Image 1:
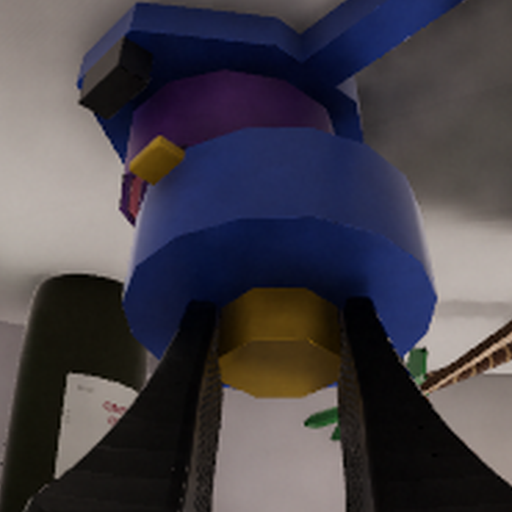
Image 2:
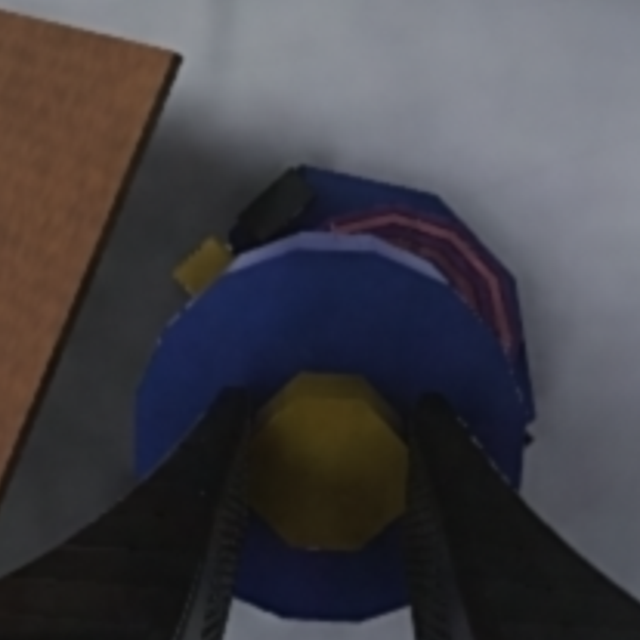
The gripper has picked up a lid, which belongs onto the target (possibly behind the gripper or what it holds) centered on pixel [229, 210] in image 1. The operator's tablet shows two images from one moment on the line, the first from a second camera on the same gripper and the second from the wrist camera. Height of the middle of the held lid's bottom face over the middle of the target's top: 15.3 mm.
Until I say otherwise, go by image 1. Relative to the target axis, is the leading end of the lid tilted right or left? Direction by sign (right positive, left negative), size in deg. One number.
0

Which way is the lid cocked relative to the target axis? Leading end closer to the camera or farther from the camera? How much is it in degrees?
9° farther

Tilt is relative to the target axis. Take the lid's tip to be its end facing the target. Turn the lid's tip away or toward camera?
toward

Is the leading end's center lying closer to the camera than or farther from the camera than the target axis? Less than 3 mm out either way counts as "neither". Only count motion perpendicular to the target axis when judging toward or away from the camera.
Closer

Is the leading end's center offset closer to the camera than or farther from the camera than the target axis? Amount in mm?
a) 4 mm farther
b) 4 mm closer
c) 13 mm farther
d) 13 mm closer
d
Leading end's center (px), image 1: (279, 234)
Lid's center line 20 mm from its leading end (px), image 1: (279, 298)
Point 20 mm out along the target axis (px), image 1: (226, 273)
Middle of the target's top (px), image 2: (389, 333)
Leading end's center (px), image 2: (329, 393)
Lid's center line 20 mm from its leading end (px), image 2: (328, 429)
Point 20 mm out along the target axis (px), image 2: (398, 342)
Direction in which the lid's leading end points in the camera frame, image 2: [0.03, -0.14, 0.99]
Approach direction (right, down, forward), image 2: [0.02, 0.02, 1.00]
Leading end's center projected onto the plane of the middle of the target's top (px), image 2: (329, 382)
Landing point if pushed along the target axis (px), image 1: (279, 184)

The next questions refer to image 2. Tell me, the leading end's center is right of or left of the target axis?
Left
